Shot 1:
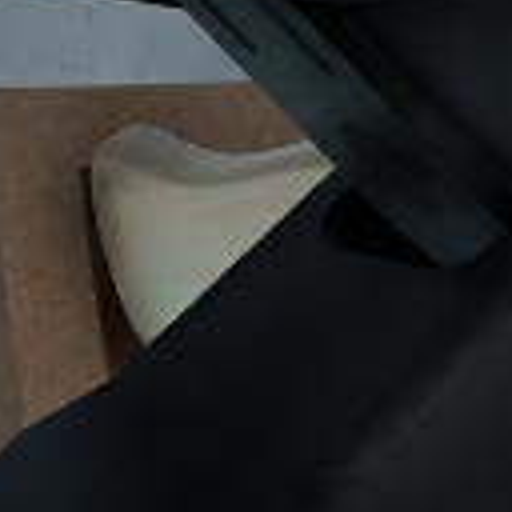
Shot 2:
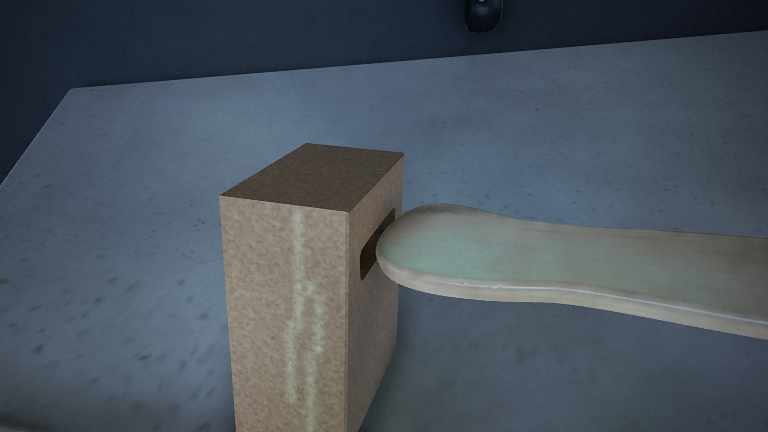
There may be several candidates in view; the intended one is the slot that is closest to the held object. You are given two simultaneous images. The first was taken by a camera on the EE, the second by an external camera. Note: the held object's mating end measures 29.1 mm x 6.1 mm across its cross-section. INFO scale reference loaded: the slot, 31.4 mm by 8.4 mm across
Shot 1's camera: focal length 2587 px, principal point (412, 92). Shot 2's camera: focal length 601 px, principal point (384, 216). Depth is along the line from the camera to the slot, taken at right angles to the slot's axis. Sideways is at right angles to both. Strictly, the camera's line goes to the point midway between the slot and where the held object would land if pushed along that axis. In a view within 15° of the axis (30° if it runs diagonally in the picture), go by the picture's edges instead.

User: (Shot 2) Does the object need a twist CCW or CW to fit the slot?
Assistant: It needs a 15° twist CW.

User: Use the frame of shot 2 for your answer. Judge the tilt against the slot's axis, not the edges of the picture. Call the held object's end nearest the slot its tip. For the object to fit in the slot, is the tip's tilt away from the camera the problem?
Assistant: Yes

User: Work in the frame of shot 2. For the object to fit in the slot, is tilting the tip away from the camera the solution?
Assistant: No

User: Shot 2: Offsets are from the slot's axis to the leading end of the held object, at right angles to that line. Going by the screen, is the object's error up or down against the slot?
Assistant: The error is up on the screen.

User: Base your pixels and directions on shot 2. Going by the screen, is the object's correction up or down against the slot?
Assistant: The correction is down on the screen.

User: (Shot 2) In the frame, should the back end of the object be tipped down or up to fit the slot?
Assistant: down

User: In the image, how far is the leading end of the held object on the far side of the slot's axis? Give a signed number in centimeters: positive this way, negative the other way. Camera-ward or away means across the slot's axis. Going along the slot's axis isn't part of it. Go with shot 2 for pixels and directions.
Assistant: 0.26

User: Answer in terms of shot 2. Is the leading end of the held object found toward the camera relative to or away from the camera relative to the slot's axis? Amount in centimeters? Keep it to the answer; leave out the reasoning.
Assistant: away, 0.26 cm
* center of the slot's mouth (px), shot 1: (123, 271)
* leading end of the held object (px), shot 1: (123, 246)
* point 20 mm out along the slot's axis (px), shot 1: (198, 235)
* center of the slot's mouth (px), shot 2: (379, 240)
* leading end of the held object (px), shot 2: (386, 236)
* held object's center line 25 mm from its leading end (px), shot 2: (483, 246)
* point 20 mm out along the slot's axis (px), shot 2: (461, 252)
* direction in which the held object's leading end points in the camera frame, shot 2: [-0.87, -0.07, 0.49]
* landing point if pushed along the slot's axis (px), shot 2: (382, 236)
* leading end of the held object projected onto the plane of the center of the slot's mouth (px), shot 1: (120, 247)
